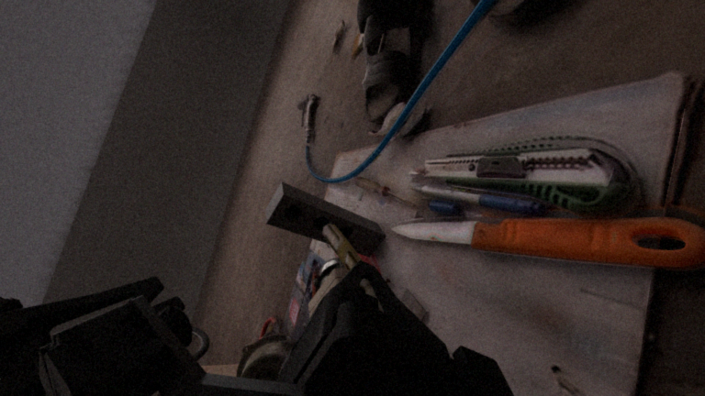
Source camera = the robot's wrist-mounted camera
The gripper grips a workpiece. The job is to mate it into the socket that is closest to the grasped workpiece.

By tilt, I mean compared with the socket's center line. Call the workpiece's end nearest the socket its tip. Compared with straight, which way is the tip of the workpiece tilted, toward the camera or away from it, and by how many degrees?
Toward the camera, 11.1°
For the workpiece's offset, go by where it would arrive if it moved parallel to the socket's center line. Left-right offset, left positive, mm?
-4.0 mm
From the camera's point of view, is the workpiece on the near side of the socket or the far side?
The near side.
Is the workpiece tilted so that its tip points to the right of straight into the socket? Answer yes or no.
no
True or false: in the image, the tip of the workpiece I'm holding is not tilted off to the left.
False
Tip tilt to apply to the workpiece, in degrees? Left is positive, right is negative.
-12.0°
